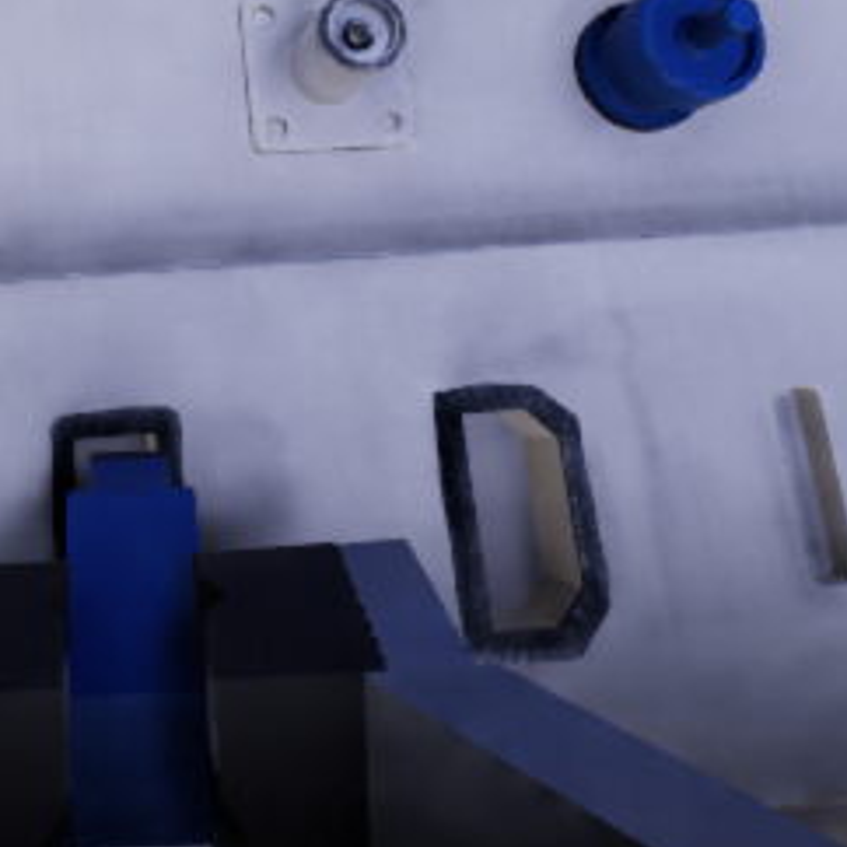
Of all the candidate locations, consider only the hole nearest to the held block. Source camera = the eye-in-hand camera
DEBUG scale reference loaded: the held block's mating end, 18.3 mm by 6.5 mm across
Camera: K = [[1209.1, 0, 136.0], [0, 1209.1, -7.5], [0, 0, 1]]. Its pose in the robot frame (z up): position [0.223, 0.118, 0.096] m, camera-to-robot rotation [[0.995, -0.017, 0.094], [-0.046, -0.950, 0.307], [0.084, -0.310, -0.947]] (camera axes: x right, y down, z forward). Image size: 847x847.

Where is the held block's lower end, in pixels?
(131, 560)
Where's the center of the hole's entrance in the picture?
(122, 552)
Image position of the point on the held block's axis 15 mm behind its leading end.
(135, 664)
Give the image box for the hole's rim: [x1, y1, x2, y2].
[72, 432, 174, 680]
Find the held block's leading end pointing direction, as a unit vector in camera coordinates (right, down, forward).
[-0.02, -0.02, 1.00]
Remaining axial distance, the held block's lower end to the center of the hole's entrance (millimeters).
Unclear when looking along the axis: roughly 0 to 13 mm. A look from the side would settle it.
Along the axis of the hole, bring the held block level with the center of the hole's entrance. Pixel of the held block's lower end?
(125, 550)
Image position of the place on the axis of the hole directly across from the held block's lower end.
(128, 562)
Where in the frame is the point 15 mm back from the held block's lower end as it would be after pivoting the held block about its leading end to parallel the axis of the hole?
(148, 588)
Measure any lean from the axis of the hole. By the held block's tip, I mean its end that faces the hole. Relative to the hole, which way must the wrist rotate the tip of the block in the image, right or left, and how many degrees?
Left, 3.1 degrees
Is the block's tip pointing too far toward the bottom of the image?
No
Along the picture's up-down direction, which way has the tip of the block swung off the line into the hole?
Upward
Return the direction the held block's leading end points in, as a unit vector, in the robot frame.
[0.07, 0.33, -0.94]
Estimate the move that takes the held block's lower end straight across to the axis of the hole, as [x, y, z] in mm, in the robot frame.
[-0.2, -0.2, 0.0]
